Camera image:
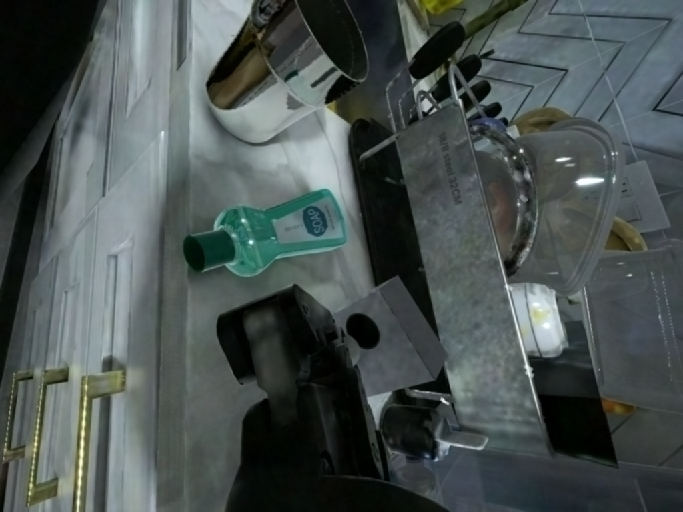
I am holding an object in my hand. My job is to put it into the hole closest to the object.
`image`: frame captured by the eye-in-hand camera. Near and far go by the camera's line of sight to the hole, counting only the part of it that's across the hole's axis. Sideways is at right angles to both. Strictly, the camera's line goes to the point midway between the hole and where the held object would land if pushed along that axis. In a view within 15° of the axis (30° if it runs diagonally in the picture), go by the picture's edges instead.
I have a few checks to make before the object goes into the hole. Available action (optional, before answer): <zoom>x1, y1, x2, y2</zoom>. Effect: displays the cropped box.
<zoom>310, 270, 410, 370</zoom>
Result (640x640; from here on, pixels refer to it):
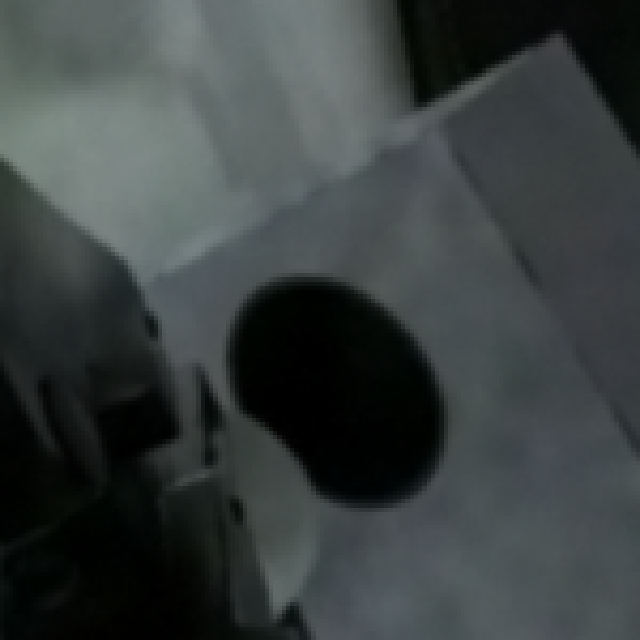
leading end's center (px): [223, 499]
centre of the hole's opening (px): [332, 393]
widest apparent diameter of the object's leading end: 225 px
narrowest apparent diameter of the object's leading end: 161 px
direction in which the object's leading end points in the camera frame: [0.46, -0.29, 0.84]
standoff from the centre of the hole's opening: 11.6 mm
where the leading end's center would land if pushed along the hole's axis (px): [281, 445]
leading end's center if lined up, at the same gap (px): [275, 445]

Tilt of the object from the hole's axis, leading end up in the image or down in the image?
up

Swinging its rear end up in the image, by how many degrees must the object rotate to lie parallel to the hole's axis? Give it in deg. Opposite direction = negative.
5.9

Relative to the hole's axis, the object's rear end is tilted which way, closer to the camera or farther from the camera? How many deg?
closer, 2.3°

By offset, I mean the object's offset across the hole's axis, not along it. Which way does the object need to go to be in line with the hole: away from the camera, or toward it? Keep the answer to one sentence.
It needs to go toward the camera.

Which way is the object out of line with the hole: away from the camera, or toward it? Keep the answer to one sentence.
It is out of line away from the camera.
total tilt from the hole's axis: 6.4°
